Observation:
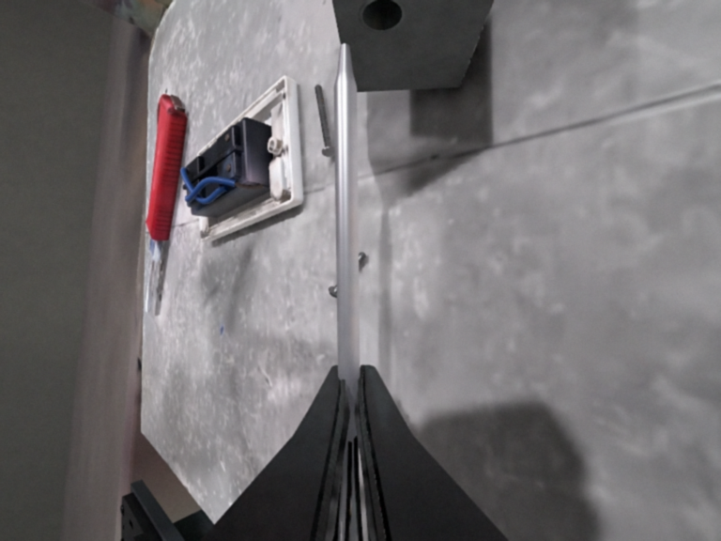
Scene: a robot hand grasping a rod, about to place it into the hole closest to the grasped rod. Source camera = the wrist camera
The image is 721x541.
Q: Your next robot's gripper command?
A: Swing the rod's tail end 4.4 degrees towards the camera, pivoting on its leading end. Shift the rod 9.4 mm right. Then guide it straight in.
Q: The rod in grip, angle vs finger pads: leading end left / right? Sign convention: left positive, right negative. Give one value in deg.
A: -0.5
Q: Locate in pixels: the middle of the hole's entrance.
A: [382, 15]
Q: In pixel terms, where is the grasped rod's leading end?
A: [344, 46]
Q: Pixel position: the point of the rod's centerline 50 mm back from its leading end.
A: [347, 247]
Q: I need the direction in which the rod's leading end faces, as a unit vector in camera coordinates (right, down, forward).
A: [-0.01, -1.00, -0.05]
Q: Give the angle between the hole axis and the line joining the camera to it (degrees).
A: 51.7 degrees
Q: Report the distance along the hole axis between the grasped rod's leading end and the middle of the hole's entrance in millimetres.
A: 7.5 mm
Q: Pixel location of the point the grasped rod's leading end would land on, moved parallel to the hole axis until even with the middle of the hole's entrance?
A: [344, 17]
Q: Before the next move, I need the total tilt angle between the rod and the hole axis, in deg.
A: 4.4 degrees
